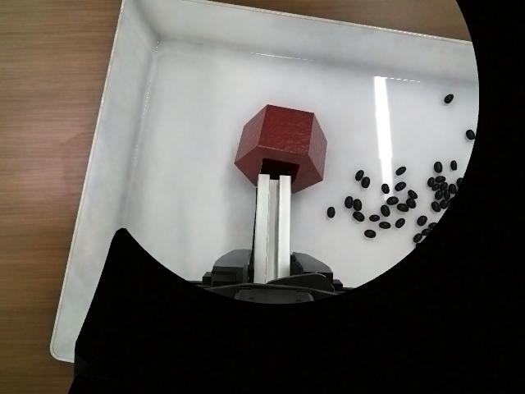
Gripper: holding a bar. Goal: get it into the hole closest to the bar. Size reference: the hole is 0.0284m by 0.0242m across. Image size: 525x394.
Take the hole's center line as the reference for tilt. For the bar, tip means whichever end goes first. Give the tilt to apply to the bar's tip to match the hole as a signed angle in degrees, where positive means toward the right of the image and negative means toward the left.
+8°
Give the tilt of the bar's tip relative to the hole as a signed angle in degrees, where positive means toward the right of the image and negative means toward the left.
-8°
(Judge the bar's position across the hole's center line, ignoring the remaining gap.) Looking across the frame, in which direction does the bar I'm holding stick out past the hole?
To the left.
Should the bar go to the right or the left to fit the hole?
It should go to the right.
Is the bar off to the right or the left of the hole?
It's off to the left.
